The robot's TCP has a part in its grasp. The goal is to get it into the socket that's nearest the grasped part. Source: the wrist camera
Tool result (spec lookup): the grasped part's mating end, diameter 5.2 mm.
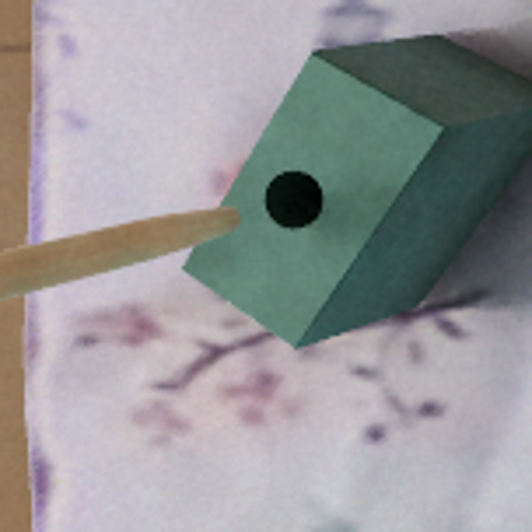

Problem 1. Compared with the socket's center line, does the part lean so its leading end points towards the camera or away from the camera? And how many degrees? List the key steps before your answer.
Leading end at (230, 218)
50 mm back along its center line: (40, 266)
If it were straight, that would be at (15, 271)
The difference has a component of 25.7 px towards the camera
At about 6.98 px/mm, that's 25.7 / 6.98 = 3.7 mm
Its back end leans asin(3.7 / 50) = 4° that way, so its leading end points away from the camera
So: away, 4°

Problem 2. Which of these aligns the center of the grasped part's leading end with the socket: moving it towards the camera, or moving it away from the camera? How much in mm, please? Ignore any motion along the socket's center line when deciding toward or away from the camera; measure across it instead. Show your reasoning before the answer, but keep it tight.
Leading end at (230, 218), socket at (293, 200)
Gap along the axis ≈ 5.8 mm
Pushed straight in, it lands at (252, 213)
Its miss has a component of 43.5 px away from the camera
Scale that way ≈ 6.95 px/mm
Offset = 43.5 / 6.95 = 6.3 mm
So: towards, 6.3 mm

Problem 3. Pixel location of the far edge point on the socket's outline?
(265, 206)

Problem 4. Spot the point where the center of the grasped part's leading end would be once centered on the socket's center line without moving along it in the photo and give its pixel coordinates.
(272, 205)
